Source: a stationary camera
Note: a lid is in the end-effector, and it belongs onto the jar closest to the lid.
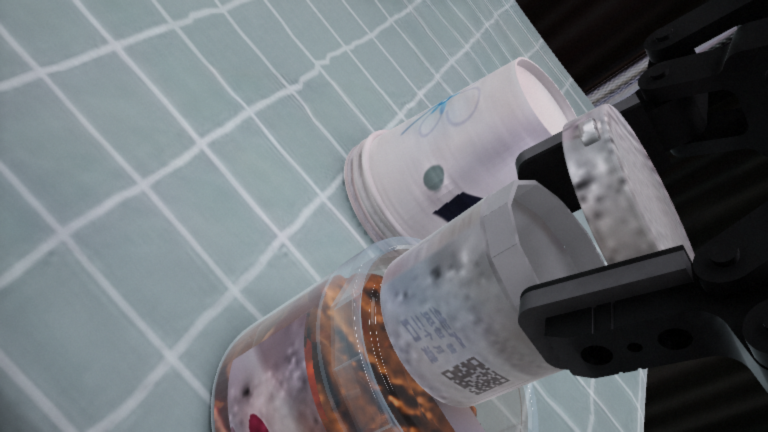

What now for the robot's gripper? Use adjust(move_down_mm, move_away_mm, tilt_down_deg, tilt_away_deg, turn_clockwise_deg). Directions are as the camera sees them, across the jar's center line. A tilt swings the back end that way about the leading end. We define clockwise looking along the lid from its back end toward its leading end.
adjust(2.2, 2.2, -6, -6, 0)
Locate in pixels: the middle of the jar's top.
(567, 259)
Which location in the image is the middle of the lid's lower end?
(615, 223)
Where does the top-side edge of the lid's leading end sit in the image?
(568, 122)
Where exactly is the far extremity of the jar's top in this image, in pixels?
(594, 243)
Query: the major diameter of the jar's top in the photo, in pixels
190
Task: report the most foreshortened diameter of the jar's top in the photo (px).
69
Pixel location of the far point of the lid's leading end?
(632, 213)
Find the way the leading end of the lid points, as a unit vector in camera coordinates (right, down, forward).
[-0.80, 0.40, 0.46]
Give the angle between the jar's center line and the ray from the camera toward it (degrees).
69
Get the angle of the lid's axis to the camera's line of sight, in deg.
79
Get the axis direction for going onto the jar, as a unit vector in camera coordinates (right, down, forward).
[-0.70, 0.48, 0.53]
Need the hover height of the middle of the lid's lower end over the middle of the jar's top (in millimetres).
16
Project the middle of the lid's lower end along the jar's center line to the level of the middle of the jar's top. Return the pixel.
(560, 252)
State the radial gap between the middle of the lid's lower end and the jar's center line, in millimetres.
3
